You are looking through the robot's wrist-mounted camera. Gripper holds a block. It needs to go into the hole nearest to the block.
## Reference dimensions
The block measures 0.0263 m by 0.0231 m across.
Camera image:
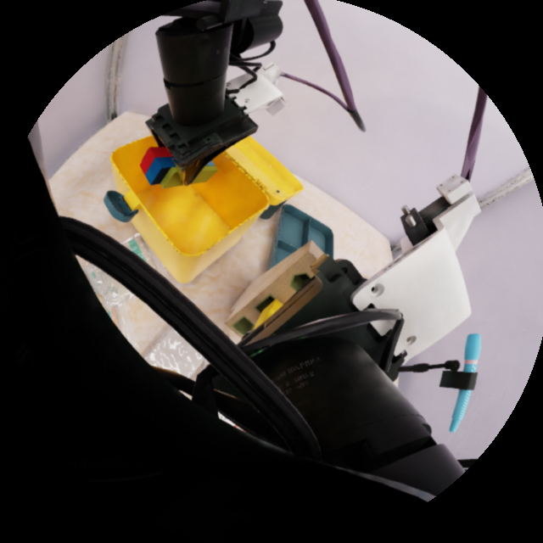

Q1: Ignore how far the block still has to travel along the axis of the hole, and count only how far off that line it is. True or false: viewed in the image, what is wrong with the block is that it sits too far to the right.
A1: True
